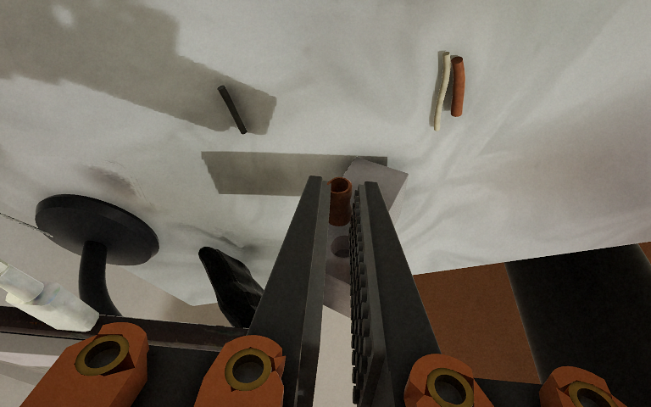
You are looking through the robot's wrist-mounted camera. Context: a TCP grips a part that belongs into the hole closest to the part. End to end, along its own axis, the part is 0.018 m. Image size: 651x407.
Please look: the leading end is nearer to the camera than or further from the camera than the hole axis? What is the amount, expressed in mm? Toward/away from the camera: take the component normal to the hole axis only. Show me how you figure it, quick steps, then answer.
Leading end at (339, 218), hole at (344, 246)
Gap along the axis ≈ 15.5 mm
Pushed straight in, it lands at (340, 242)
Its miss has a component of 3.9 px further from the camera
Scale that way ≈ 2.17 px/mm
Offset = 3.9 / 2.17 = 1.8 mm
Answer: further, 1.8 mm
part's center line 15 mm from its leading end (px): (339, 190)
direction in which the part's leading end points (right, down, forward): [0.04, 0.65, 0.76]
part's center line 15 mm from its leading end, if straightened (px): (339, 190)
